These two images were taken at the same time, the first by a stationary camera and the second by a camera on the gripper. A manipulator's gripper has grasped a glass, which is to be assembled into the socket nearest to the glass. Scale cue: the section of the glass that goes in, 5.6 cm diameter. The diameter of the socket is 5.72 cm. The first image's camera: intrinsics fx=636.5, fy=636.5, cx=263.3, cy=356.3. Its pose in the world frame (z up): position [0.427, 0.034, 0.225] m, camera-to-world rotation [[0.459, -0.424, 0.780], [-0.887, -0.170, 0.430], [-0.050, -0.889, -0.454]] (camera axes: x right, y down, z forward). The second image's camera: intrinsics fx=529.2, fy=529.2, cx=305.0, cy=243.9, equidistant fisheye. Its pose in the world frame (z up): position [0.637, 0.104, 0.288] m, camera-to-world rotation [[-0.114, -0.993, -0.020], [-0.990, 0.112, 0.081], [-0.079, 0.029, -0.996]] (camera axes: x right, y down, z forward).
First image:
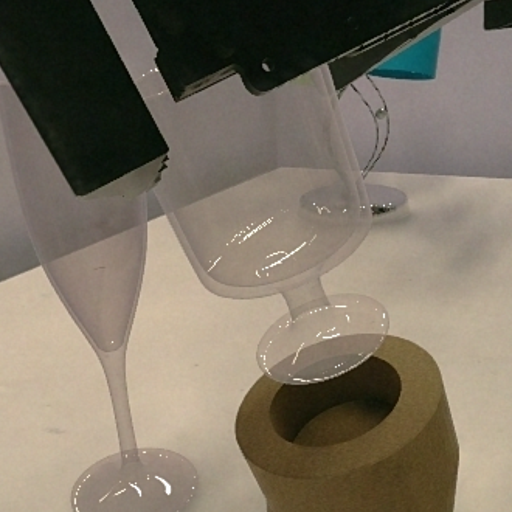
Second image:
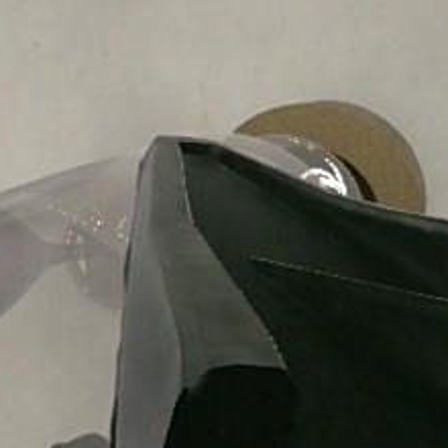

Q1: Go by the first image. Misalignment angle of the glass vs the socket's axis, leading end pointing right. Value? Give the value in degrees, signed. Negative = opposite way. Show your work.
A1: Leading end at [322, 340]
50 mm back along its center line: [279, 233]
If it were straight, that would be at [282, 232]
The difference has a component of 3.2 px left
At about 2.75 px/mm, that's 3.2 / 2.75 = 1.2 mm
Its tail end leans asin(1.2 / 50) = 1° that way, so its leading end points right
=> 1

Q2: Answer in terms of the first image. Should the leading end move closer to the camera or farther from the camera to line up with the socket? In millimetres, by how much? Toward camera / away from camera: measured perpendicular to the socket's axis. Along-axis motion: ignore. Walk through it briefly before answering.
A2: The first image: leading end at [322, 340], socket at [333, 397]
The second image: leading end at [283, 217], socket at [305, 221]
Let g be the gap along the axis, d the offset away from the first image's camera, and s the offset to the right in the first image
s ≈ 4.1 mm
In the first image it looks 22.9 mm out along the axis: 0.79 g + 0.61 d - 0.01 s = 22.9
In the second image it looks -6.3 mm across the axis (right is positive): -1.0 d + 0.09 s = -6.3
Solving: g = 23.9 mm, d = 6.7 mm
=> closer, 6.7 mm
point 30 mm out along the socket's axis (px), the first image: [311, 340]
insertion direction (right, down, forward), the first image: [0.34, 0.77, 0.53]
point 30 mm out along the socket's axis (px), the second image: [282, 244]
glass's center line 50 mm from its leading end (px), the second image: [222, 268]
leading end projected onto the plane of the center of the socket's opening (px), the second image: [301, 201]
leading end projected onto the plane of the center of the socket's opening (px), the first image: [339, 384]

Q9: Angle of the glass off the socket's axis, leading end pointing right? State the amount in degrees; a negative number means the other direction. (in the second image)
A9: 1
